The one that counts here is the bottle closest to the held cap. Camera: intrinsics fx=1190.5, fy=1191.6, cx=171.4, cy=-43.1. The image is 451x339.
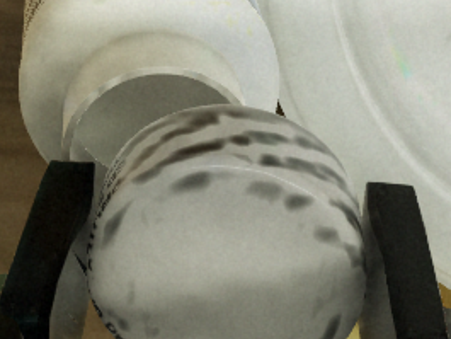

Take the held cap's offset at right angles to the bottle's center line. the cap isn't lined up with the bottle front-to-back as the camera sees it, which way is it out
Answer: back, away from the camera
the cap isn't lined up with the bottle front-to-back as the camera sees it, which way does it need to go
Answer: forward, toward the camera
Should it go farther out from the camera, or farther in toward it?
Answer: Farther in toward the camera, 4 mm.
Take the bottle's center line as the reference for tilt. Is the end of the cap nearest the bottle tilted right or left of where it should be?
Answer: right
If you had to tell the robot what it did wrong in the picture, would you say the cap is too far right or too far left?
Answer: I'd say it's too far right.
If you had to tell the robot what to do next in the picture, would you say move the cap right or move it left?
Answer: I'd say move it left.
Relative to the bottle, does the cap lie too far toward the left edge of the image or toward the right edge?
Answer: It lies too far toward the right edge.
